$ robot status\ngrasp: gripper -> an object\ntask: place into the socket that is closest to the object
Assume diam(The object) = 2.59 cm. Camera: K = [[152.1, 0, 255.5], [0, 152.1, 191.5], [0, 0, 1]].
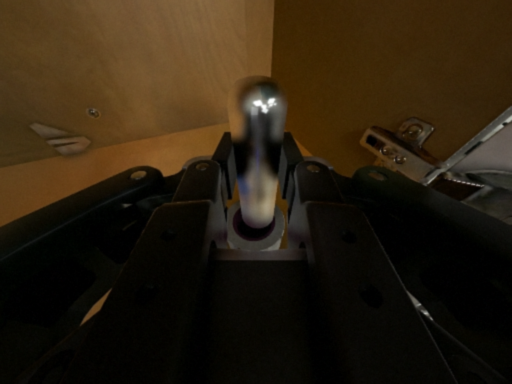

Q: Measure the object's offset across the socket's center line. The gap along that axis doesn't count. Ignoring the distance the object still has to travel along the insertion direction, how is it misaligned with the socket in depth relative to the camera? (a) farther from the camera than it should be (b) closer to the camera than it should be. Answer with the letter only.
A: a
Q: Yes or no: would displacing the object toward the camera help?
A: Yes
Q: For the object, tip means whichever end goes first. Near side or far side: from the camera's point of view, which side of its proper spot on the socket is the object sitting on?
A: Far side
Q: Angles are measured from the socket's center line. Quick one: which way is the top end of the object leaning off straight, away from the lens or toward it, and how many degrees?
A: Away from the lens, 4°
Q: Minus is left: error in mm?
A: 3.3 mm
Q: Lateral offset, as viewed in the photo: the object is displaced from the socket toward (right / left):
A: Right
